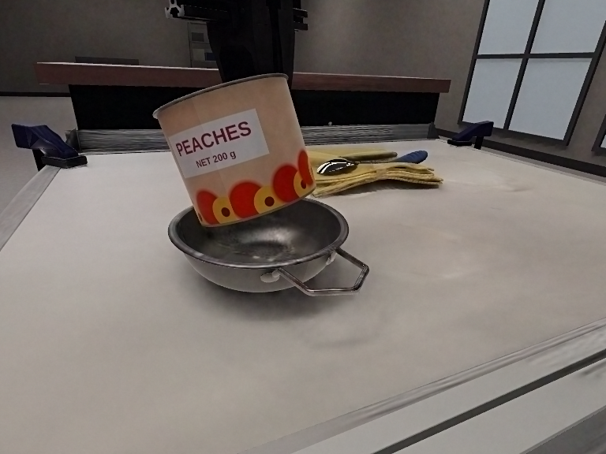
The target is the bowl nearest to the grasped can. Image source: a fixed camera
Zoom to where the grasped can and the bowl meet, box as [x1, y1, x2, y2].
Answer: [30, 0, 350, 320]
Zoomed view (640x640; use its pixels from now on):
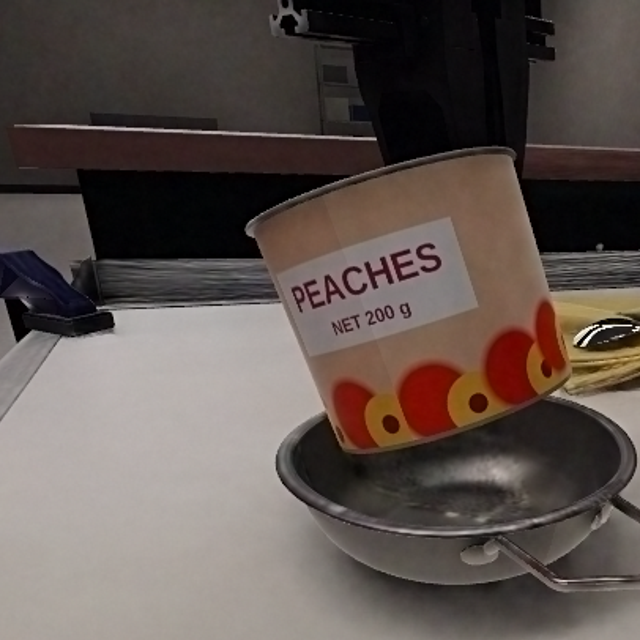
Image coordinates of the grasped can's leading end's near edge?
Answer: [450, 436]
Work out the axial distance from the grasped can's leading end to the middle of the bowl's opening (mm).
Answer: 13 mm
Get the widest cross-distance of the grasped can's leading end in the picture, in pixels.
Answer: 243 px
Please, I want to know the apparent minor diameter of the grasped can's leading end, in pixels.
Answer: 45 px
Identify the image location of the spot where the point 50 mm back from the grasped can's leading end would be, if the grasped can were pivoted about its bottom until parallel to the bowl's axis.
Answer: [455, 207]
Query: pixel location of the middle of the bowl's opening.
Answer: [462, 441]
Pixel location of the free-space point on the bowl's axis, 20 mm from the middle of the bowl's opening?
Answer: [461, 374]
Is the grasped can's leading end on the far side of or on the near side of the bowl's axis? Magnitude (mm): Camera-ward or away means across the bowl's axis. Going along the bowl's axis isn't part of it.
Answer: near side, 7 mm
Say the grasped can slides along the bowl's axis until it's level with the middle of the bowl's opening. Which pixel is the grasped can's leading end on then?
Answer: [458, 451]
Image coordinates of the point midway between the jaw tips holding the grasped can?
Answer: [458, 206]
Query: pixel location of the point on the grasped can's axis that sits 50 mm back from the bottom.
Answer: [392, 215]
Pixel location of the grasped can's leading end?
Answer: [458, 406]
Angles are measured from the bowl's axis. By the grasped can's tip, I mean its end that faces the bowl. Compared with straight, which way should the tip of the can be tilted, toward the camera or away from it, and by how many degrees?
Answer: Away from the camera, 10°
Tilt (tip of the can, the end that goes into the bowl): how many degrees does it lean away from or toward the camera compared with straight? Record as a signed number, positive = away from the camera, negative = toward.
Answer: -10°
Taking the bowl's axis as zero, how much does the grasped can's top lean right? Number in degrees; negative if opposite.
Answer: -18
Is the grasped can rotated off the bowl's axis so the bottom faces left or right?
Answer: right
